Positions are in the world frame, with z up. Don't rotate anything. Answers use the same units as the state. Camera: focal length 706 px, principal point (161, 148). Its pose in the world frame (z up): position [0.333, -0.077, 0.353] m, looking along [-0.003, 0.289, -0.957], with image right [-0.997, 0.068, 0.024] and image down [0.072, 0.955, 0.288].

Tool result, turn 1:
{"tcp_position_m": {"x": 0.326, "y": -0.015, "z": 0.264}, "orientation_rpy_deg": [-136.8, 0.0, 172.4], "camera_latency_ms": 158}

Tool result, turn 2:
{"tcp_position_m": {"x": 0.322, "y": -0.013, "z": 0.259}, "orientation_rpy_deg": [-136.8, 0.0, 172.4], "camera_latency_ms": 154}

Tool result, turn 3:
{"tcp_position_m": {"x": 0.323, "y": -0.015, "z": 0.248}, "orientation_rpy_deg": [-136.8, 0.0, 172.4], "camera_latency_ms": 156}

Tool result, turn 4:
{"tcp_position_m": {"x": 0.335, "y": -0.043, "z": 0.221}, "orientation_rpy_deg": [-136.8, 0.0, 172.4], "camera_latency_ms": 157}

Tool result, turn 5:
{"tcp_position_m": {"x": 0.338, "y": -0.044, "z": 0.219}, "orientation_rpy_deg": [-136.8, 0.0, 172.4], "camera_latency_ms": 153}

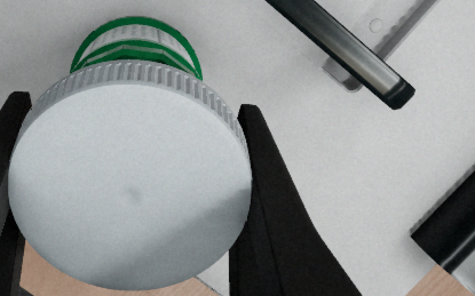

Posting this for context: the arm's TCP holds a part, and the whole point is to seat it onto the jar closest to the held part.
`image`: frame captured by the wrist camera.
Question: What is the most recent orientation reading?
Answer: [-136.8, 0.0, 172.4]
